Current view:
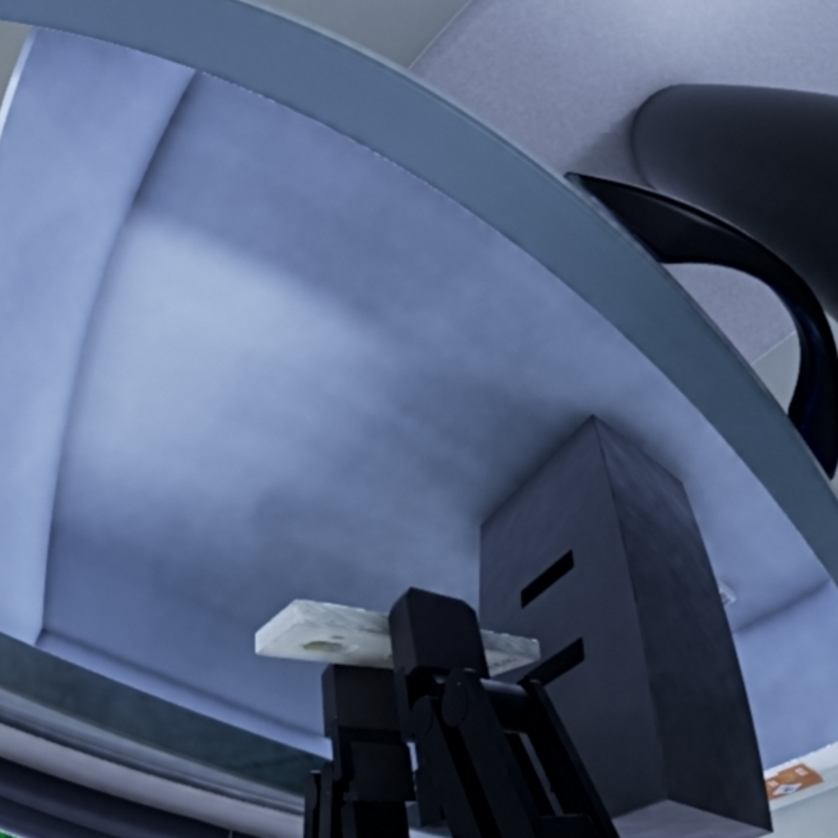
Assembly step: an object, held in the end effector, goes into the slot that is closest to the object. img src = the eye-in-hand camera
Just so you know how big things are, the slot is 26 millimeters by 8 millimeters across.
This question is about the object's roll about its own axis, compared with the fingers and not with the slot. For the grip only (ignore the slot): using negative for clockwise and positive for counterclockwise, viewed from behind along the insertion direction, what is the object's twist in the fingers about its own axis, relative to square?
-11°
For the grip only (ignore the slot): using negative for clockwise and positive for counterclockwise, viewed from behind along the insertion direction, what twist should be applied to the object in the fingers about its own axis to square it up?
11°
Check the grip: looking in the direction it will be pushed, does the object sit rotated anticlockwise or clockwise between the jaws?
It sits rotated clockwise between the jaws.
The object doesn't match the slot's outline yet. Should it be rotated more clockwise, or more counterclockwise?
It should be rotated more counterclockwise.
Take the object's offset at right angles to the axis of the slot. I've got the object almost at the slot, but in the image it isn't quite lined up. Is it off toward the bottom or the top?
bottom
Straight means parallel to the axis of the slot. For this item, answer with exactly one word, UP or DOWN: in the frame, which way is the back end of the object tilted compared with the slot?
DOWN
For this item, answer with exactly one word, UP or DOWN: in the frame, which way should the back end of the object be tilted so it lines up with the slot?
UP
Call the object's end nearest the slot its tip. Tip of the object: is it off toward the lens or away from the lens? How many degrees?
Away from the lens, 15°
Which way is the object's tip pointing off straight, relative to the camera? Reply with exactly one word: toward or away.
away
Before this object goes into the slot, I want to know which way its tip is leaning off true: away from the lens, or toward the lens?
Away from the lens
